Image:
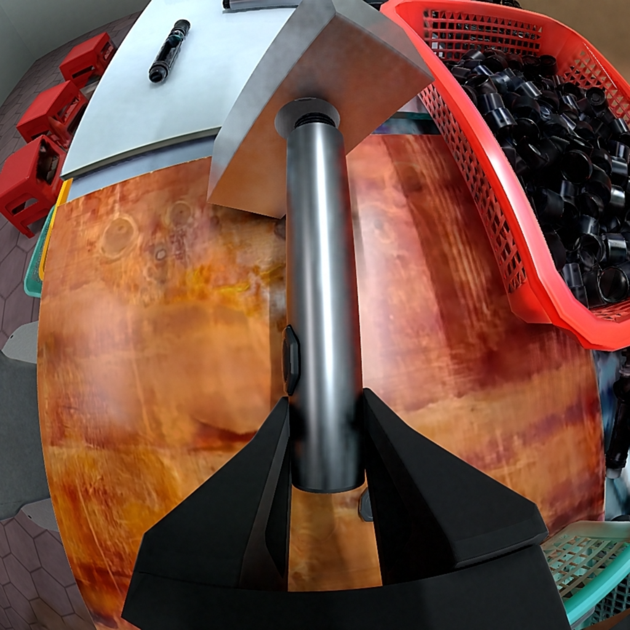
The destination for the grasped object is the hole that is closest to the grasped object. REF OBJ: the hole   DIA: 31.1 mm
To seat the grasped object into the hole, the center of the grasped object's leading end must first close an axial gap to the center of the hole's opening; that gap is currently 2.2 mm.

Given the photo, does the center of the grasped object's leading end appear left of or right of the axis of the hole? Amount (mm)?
right, 3.3 mm
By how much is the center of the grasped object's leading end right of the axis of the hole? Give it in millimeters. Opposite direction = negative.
3.3
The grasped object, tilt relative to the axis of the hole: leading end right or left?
right
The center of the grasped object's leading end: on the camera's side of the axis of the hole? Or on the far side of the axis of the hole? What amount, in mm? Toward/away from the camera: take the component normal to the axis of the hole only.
far side, 0.3 mm
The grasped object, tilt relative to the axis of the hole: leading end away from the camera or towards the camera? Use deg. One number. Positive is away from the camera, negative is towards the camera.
-3
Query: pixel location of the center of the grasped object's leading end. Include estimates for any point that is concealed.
(314,125)
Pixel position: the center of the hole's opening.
(307,122)
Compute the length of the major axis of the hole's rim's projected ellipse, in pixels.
65 px
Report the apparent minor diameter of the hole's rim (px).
47 px
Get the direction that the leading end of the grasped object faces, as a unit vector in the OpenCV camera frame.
[-0.03, -0.98, 0.20]
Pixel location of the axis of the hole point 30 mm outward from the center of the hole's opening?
(311,167)
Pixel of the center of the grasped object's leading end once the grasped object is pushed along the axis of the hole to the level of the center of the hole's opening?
(314,122)
